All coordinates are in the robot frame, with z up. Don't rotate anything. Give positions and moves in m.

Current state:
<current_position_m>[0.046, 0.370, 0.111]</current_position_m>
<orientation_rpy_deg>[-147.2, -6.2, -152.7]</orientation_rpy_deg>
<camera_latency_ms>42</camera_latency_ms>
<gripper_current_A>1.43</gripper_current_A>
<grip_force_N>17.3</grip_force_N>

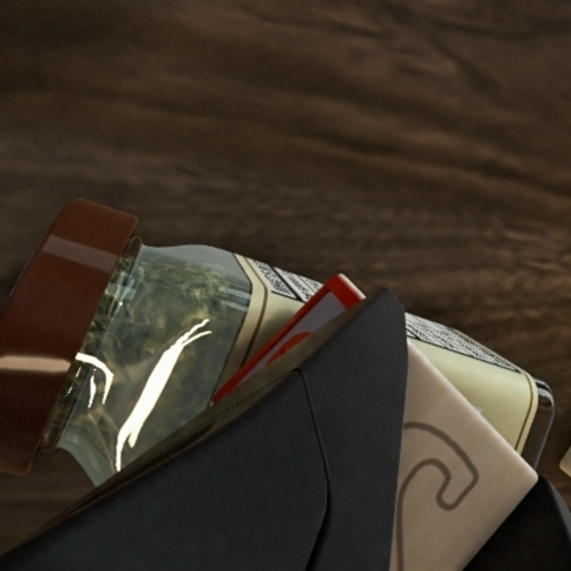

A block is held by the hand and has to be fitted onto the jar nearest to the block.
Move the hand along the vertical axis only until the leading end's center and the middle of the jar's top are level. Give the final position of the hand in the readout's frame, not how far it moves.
[0.046, 0.370, 0.109]

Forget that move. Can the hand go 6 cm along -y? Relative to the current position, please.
[0.000, -0.060, 0.000]

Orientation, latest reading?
[-147.2, -6.2, -152.7]
